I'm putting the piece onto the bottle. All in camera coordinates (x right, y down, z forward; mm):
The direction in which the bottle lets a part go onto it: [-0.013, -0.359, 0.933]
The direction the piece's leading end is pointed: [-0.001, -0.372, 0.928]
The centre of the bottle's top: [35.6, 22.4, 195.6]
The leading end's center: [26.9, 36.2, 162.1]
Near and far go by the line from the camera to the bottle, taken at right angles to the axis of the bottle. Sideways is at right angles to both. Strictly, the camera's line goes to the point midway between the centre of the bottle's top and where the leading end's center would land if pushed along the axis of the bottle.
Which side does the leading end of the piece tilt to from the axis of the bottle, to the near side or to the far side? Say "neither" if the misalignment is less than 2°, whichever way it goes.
neither
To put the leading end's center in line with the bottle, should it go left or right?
right
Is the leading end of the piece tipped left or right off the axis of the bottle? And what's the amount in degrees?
right, 1°
